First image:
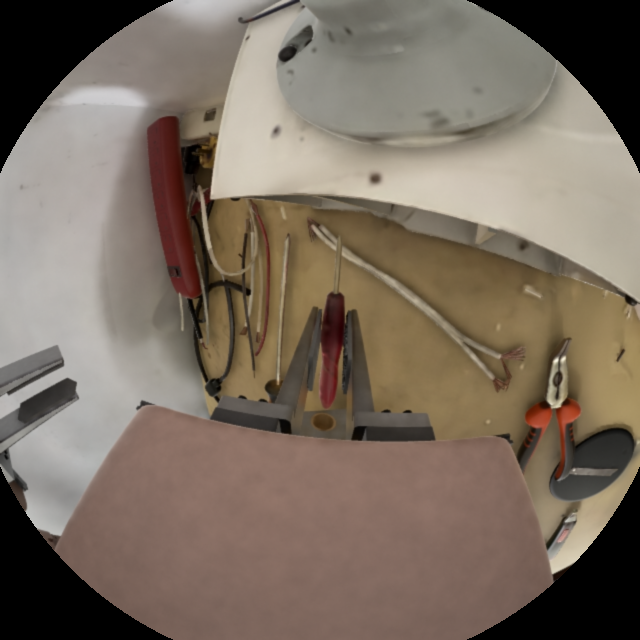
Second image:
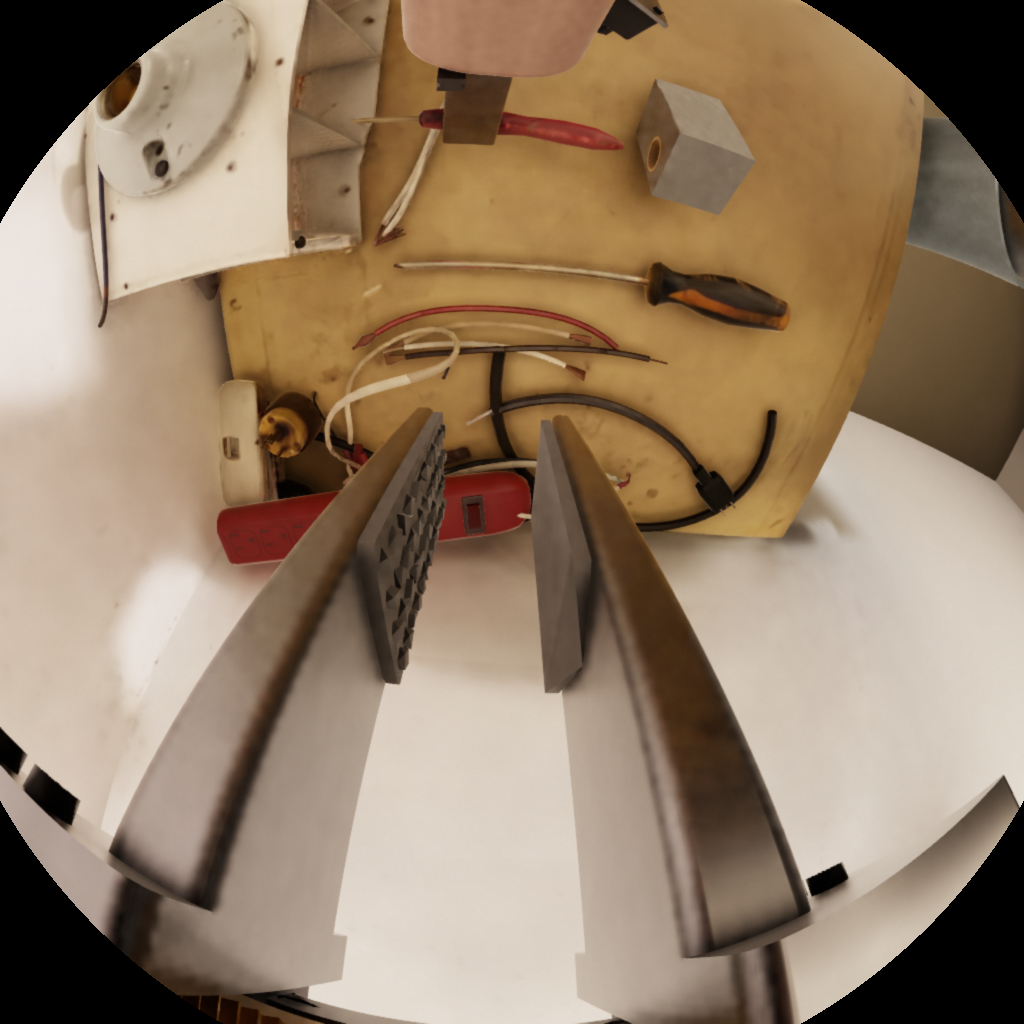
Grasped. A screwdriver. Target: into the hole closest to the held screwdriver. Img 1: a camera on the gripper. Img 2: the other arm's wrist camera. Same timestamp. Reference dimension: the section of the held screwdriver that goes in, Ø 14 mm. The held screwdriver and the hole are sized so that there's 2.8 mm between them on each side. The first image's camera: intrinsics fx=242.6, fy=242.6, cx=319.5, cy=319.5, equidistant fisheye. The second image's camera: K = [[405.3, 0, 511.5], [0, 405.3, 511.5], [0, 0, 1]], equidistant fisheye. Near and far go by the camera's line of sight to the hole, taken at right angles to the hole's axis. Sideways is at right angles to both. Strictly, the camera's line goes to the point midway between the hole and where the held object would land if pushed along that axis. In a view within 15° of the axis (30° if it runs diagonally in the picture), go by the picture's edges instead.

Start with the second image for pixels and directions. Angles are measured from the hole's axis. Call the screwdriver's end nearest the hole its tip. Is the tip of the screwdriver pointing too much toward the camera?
No

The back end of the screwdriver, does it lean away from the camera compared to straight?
No

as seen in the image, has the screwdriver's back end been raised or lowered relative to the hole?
it's been raised.

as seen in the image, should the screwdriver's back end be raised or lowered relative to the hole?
it should be lowered.

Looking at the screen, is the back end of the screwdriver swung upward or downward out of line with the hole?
upward
